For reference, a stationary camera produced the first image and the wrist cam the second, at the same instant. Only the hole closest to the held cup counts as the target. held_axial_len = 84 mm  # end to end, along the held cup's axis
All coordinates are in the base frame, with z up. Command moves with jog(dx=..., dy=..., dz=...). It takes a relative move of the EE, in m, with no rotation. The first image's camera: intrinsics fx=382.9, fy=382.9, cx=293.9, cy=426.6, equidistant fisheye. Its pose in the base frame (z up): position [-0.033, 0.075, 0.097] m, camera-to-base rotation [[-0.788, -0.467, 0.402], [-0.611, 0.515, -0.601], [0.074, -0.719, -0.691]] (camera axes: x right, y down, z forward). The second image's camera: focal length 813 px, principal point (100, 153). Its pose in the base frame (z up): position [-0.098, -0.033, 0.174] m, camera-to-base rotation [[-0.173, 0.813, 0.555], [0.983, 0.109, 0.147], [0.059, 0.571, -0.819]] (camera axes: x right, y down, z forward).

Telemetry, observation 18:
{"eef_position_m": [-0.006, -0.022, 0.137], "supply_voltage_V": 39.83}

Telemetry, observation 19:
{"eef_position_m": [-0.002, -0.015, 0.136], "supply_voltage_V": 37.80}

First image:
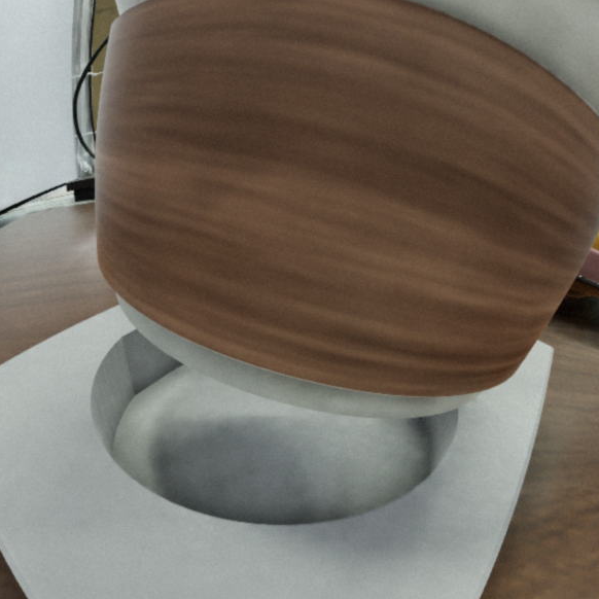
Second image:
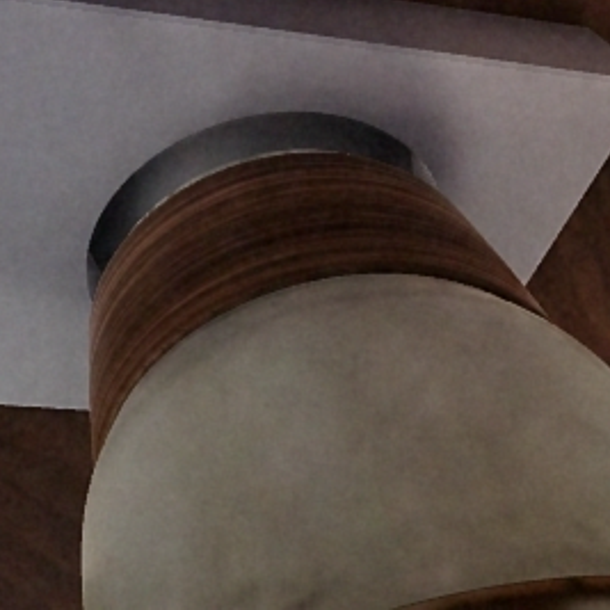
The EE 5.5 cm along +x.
jog(dx=0.055, dy=0.000, dz=0.000)

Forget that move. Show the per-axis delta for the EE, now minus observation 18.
[0.004, 0.007, -0.001]
